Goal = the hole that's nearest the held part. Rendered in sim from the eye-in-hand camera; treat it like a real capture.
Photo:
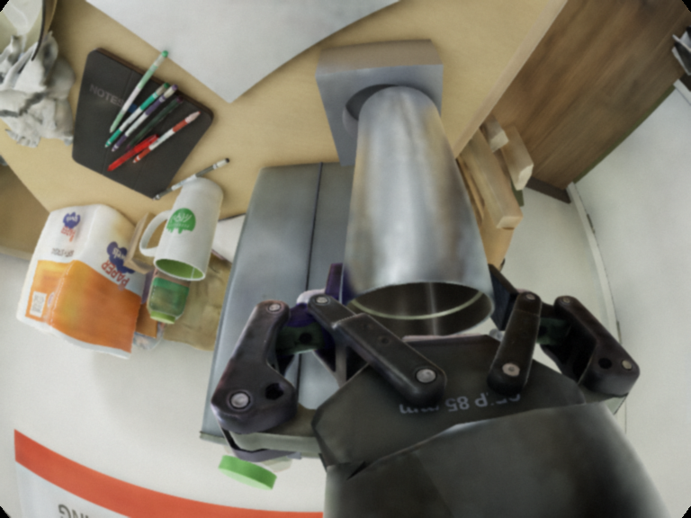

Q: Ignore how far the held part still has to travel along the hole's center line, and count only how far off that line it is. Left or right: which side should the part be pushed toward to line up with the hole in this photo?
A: left

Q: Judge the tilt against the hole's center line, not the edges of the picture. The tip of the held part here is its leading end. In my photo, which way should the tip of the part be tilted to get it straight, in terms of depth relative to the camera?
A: Toward the camera

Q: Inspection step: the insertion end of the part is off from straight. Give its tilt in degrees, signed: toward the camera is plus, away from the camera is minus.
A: -8.2°

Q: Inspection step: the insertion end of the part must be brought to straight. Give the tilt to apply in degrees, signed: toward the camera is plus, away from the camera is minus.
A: 8.2°
